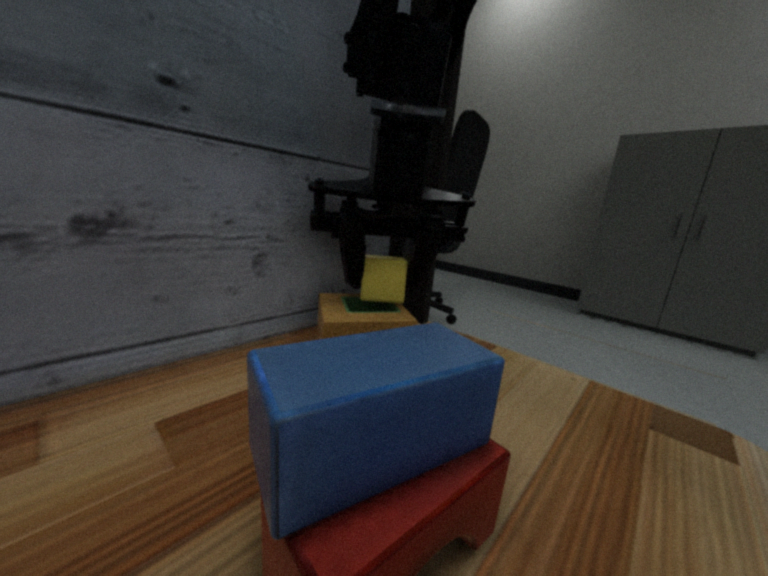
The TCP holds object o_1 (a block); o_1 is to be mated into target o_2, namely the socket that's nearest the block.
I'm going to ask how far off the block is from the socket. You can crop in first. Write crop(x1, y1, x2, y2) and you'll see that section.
crop(310, 220, 430, 340)
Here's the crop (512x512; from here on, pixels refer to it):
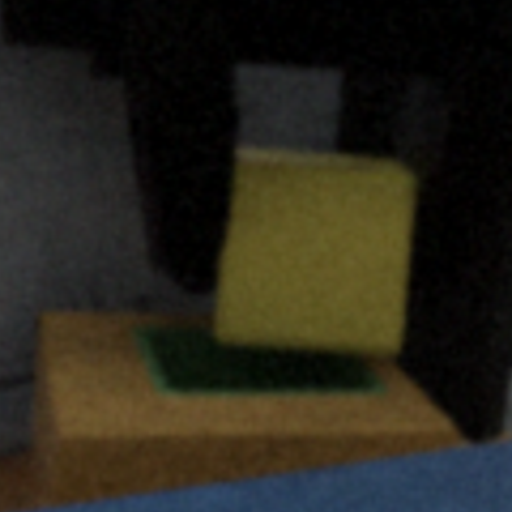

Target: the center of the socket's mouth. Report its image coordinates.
[254, 358]

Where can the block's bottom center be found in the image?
[305, 334]

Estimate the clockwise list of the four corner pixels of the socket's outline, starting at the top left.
[142, 329], [325, 331], [376, 390], [169, 391]

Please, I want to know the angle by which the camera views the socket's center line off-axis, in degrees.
72°

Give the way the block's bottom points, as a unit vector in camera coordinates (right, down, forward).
[-0.08, 0.98, 0.17]

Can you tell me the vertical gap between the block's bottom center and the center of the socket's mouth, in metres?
0.0015 m

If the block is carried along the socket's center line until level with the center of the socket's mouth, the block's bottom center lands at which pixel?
[304, 342]

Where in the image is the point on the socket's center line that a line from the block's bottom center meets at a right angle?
[254, 349]

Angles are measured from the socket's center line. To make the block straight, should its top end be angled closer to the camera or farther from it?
It should be angled closer to the camera.

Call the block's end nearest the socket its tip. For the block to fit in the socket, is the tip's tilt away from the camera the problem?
No

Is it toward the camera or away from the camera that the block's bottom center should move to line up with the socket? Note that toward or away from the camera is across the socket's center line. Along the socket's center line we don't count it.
toward

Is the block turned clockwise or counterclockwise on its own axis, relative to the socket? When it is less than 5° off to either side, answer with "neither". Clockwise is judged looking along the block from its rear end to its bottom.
clockwise

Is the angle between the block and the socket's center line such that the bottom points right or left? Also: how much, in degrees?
0°

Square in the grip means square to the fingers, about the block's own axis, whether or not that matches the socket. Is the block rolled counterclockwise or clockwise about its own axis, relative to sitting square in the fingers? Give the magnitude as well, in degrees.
clockwise, 6°

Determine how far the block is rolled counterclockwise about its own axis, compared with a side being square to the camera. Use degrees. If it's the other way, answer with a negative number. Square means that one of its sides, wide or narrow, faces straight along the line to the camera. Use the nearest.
+2
